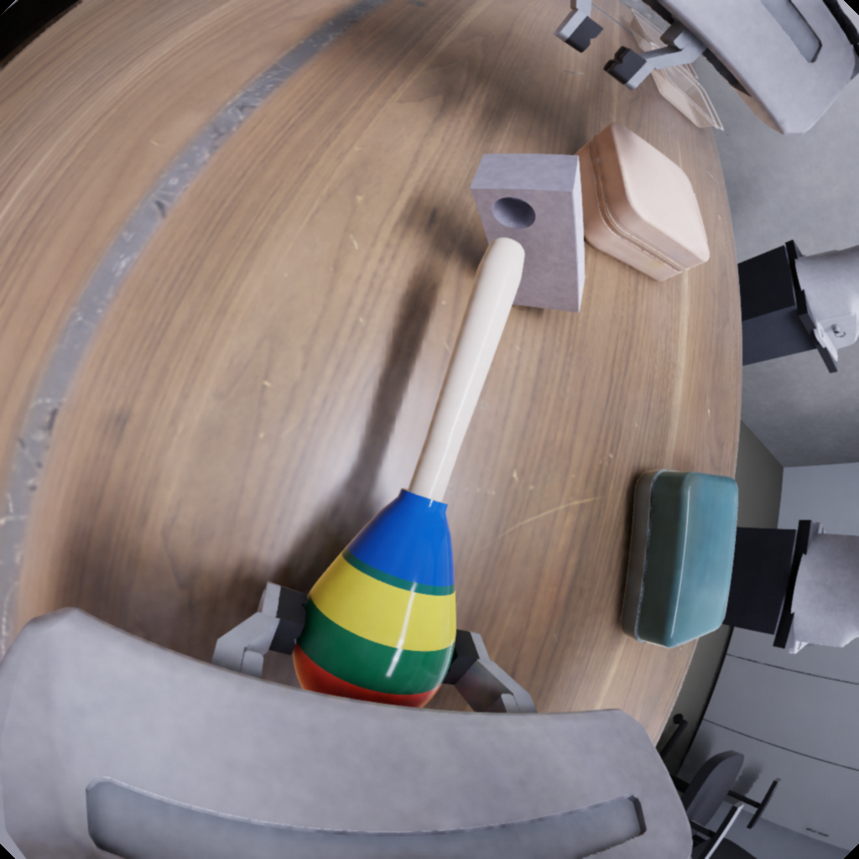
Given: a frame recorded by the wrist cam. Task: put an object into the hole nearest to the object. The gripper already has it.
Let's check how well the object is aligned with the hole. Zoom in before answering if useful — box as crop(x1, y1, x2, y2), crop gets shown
crop(370, 120, 640, 390)
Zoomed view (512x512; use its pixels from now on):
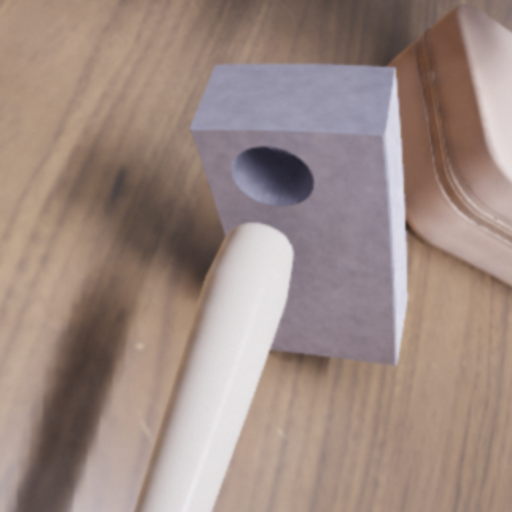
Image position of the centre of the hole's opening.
[272, 177]
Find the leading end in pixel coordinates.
[263, 237]
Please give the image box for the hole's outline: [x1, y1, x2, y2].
[231, 146, 313, 206]
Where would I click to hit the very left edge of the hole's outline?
[231, 165]
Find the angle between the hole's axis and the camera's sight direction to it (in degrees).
45 deg
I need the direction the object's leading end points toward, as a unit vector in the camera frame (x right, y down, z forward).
[0.33, -0.94, 0.10]
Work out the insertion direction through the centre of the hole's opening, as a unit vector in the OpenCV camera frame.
[0.30, -0.93, 0.22]
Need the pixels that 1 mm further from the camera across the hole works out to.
3.1
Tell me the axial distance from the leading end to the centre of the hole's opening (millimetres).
14.4 mm
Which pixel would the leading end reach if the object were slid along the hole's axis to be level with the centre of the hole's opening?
[276, 191]
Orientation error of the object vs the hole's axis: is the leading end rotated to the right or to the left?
Right
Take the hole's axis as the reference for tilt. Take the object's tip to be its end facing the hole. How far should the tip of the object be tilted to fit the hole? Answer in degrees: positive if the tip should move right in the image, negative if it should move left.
-2°
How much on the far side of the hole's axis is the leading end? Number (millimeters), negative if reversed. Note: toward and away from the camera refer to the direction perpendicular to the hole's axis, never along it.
4.2
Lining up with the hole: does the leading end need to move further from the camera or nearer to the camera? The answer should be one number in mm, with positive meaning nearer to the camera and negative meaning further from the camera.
4.2
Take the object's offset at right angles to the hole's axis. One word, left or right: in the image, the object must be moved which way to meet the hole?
left
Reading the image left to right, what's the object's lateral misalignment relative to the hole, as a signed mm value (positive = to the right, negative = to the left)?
+1.6 mm
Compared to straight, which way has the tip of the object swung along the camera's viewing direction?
Toward the camera
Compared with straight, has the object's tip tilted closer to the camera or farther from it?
Closer to the camera.
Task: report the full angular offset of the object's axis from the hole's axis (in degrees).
7 deg
